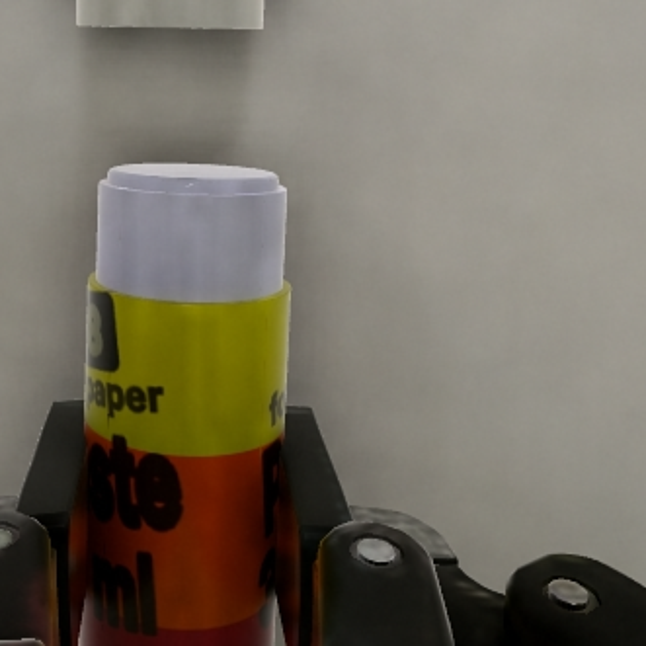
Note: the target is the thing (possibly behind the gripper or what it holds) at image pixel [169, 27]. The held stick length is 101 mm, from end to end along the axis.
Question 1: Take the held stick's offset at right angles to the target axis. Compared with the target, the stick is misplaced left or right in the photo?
Right

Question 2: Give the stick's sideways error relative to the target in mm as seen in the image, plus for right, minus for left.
+4.1 mm

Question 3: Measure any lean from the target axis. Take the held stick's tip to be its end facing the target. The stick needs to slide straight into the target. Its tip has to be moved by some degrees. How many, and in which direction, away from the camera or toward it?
4 degrees, toward the camera.

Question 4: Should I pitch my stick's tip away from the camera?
No.

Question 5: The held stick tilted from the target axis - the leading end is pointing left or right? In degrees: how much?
0°

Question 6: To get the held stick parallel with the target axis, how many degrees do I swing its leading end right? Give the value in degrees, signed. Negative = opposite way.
0
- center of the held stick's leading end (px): [192, 170]
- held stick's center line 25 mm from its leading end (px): [186, 341]
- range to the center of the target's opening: 14.0 cm
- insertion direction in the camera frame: [0.02, -0.98, -0.17]
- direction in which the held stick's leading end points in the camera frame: [0.03, -0.99, -0.10]
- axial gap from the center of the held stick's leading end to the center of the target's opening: 20.0 mm
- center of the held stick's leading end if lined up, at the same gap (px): [166, 153]
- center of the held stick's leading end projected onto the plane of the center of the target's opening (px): [197, 28]
